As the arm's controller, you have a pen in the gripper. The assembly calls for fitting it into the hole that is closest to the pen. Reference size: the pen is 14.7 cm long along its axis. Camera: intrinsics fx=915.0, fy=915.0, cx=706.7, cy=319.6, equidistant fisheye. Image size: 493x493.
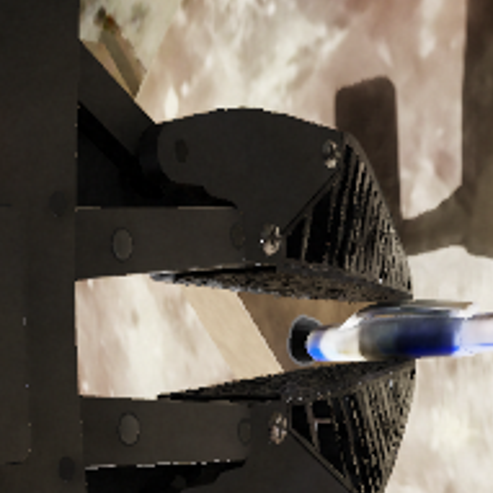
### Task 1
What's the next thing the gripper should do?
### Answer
Tilt the pen's rear end 7.3 degrees further from the camera, pivoting on its leading end. Shift the pen 2.3 mm nearer to the camera. Then push it straight in.
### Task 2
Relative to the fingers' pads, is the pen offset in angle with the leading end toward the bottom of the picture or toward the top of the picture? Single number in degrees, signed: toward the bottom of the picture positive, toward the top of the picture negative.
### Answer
0.7
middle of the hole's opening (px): x=307, y=341
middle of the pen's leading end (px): x=318, y=342
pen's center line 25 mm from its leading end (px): x=375, y=339
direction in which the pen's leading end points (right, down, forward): [-0.83, 0.05, 0.56]
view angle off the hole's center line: 38.4 degrees
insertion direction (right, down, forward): [-0.89, 0.04, 0.45]
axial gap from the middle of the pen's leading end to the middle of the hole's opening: 1.5 mm
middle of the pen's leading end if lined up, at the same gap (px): x=310, y=341
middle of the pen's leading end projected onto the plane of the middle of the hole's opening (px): x=314, y=342
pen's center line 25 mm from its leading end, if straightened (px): x=385, y=339
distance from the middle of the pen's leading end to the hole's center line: 2.4 mm
